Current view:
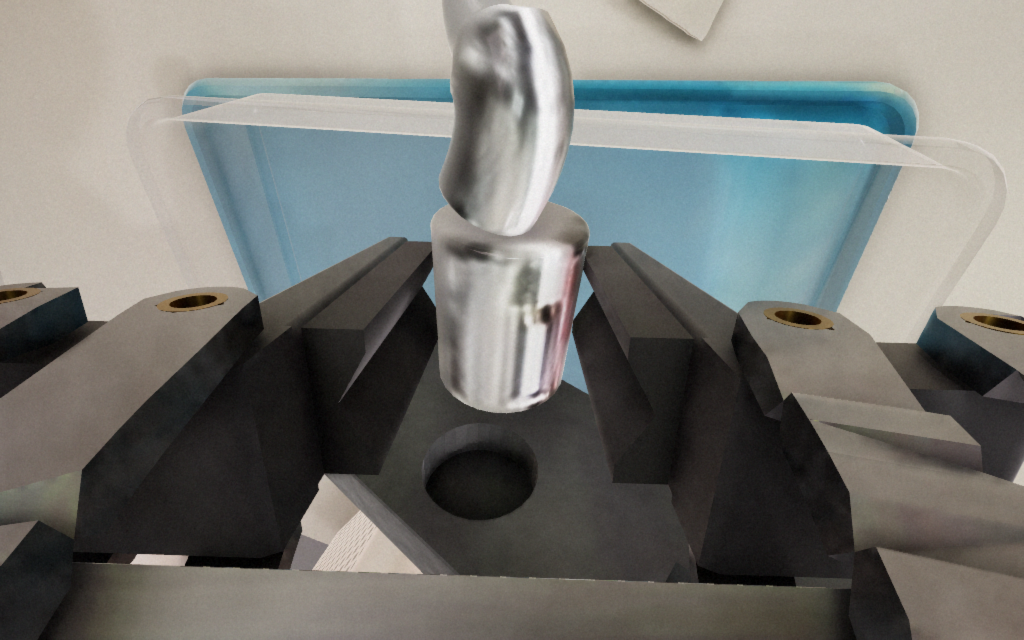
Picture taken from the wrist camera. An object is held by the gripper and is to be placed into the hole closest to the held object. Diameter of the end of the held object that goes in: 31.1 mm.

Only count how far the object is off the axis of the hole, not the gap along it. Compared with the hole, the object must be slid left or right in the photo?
Left
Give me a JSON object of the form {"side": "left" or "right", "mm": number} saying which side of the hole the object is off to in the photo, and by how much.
{"side": "right", "mm": 4.1}
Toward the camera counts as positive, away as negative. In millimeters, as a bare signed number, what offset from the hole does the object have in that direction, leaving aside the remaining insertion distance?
-5.3
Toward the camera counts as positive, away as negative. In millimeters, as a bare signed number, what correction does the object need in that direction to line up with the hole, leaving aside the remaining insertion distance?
5.3
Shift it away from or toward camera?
Toward
